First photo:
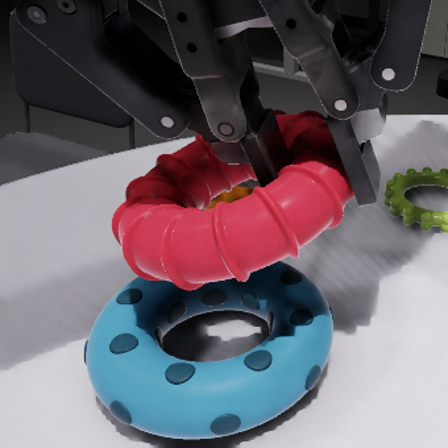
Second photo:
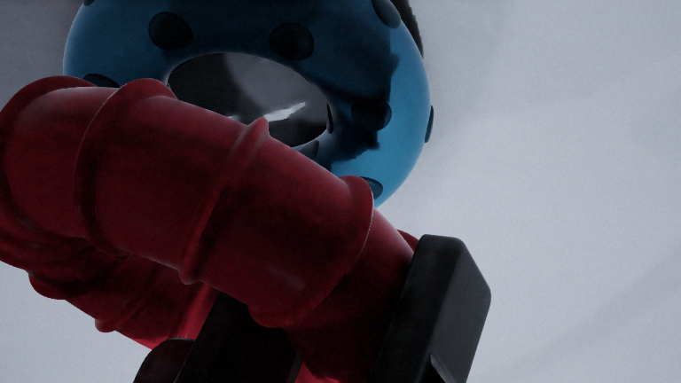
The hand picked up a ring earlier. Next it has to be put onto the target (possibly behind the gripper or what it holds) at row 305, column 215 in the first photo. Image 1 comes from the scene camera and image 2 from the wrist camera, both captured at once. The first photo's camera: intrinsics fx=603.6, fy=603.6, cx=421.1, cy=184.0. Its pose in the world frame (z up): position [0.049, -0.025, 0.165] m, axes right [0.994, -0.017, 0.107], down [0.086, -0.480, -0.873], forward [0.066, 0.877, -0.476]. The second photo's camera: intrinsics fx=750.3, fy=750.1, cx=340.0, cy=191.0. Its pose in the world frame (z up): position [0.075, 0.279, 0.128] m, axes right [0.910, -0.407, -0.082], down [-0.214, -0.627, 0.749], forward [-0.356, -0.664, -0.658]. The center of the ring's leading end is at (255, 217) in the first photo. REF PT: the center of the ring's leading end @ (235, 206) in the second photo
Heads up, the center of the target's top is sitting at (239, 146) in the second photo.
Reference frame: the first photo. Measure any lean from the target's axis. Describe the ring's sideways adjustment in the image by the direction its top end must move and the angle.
Right, 20°

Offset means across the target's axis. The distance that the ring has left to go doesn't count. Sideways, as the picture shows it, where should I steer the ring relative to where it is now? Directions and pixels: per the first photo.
Further left

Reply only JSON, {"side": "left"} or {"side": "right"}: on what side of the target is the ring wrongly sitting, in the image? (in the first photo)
{"side": "right"}

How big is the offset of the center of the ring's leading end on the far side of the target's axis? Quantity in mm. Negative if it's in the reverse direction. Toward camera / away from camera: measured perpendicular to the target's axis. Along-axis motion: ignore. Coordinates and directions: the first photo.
9.4

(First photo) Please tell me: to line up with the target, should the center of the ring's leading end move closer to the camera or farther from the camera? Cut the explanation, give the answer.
closer
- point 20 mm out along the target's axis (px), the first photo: (212, 266)
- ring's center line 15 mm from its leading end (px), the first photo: (240, 187)
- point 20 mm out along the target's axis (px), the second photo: (224, 205)
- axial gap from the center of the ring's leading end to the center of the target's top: 35.3 mm
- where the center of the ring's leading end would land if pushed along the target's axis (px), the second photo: (261, 93)
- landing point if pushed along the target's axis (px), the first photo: (257, 287)
